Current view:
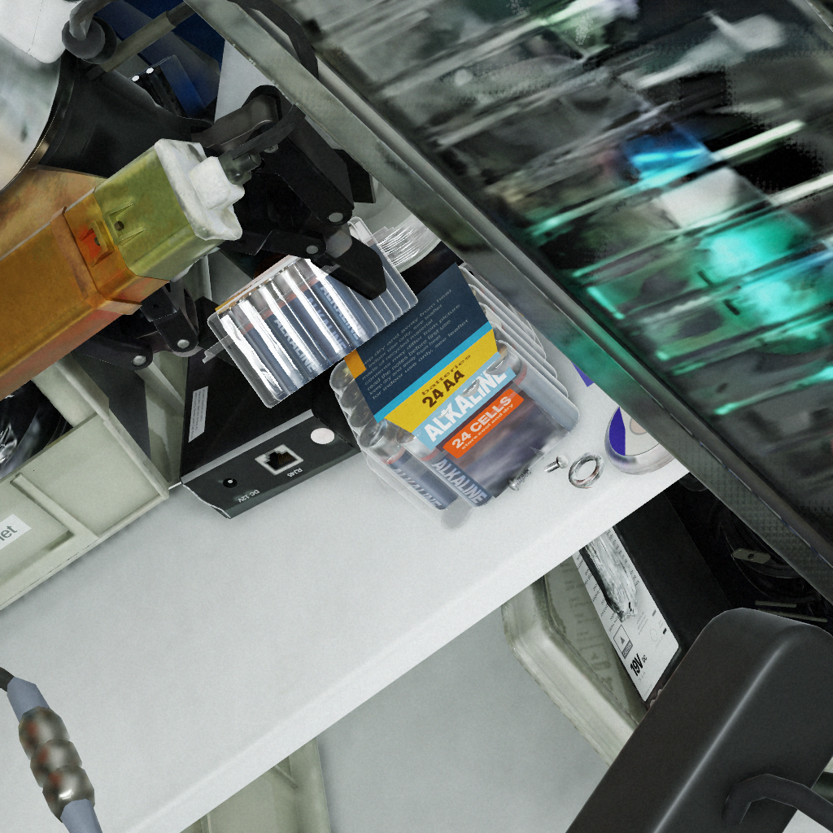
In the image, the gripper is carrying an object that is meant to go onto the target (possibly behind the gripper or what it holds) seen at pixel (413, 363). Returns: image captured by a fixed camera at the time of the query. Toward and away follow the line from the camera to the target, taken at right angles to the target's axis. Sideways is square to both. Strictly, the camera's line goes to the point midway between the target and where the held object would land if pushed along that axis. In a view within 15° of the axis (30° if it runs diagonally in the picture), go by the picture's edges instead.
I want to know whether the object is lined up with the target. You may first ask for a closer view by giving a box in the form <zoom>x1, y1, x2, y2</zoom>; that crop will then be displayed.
<zoom>230, 220, 620, 610</zoom>
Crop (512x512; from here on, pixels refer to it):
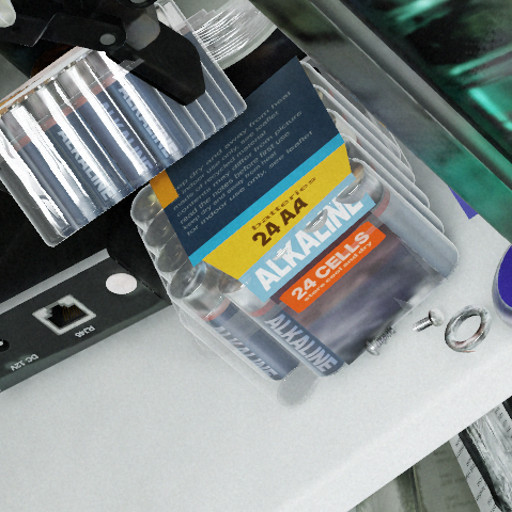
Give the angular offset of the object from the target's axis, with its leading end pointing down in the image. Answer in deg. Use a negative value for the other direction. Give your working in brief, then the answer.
Leading end at (150, 177)
30 mm back along its center line: (92, 96)
If it were straight, that would be at (87, 122)
The difference has a component of 23.1 px up in the image
At about 3.36 px/mm, that's 23.1 / 3.36 = 6.9 mm
Its tail end leans asin(6.9 / 30) = 13° that way, so its leading end points down in the image
So: +13
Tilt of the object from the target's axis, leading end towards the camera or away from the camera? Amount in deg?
34° towards
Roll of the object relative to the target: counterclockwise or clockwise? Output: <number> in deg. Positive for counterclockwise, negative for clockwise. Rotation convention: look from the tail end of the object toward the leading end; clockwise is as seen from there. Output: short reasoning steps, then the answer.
Across its leading end, its midline runs from (84, 224) to (218, 130)
Matched to the target, that would run from (77, 229) to (224, 126)
So it's rolled about 16° clockwise
So: -16
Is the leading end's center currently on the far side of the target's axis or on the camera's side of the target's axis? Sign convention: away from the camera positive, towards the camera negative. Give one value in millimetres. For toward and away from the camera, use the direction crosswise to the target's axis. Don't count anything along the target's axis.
+4.9
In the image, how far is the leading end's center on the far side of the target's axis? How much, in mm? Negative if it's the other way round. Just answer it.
+4.9
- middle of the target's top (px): (241, 188)
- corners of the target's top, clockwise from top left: (123, 201), (295, 50), (365, 173), (184, 330)
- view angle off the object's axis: 89°
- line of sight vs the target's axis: 55°
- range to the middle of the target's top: 124.0 cm
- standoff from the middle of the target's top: 23.9 mm
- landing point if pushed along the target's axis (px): (200, 220)
